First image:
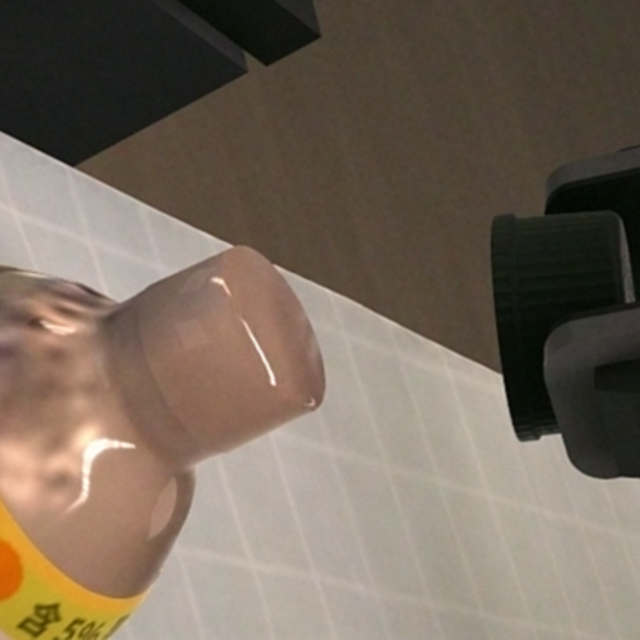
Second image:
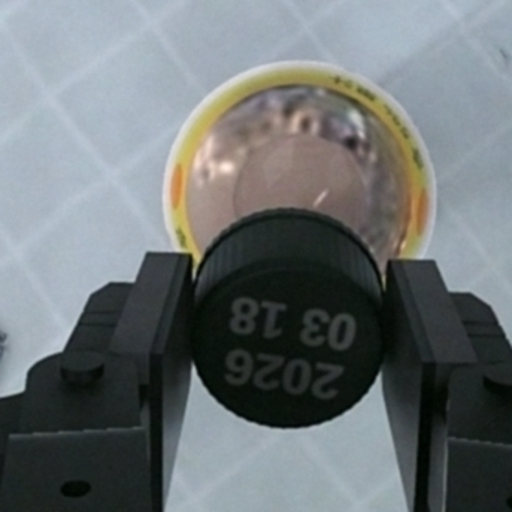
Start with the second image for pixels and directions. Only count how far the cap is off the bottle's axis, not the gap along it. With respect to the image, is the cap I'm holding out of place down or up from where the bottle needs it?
down
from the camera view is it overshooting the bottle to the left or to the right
to the left
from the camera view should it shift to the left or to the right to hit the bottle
to the right
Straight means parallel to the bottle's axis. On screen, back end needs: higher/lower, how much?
Higher, 23°
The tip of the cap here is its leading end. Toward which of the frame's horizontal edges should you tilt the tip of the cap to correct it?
Toward the bottom edge
